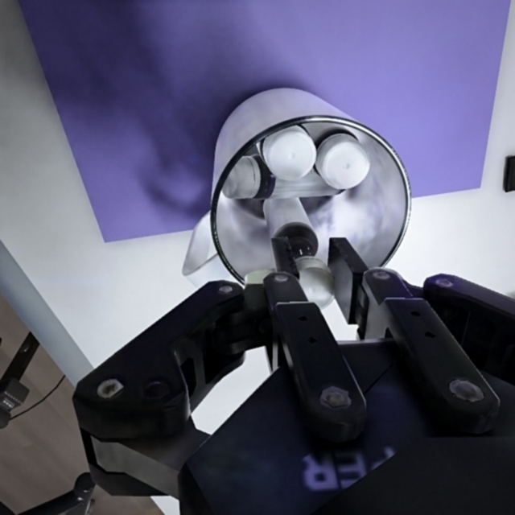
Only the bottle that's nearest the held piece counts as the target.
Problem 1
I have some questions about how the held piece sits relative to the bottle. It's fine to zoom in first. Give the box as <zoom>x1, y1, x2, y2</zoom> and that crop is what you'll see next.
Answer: <zoom>260, 220, 360, 320</zoom>
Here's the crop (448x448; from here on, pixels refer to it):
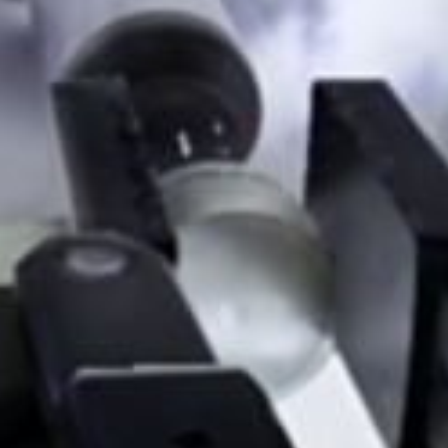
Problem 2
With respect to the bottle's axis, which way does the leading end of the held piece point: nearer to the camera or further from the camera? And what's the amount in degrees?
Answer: 9.9° further
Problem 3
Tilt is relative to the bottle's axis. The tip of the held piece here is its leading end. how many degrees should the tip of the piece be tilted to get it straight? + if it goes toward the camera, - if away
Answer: +9.9°
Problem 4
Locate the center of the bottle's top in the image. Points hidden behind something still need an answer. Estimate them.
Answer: (175, 159)
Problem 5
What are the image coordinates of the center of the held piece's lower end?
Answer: (209, 262)
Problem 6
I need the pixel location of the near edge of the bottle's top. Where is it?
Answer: (153, 99)
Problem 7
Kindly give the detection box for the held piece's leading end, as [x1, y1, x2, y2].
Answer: [102, 160, 316, 359]
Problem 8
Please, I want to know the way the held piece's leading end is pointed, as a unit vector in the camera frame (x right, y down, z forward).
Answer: [-0.06, -0.32, 0.95]
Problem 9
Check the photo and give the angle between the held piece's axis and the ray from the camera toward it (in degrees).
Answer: 24.1
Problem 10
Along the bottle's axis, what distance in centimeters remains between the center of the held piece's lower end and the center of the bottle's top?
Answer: 2.22 cm
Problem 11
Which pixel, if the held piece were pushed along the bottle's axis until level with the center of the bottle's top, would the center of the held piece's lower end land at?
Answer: (173, 157)
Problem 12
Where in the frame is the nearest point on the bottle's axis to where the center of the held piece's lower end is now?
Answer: (212, 264)
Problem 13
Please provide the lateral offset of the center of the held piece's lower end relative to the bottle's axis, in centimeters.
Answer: 0.04
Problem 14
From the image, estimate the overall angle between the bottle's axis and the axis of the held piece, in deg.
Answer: 10.2
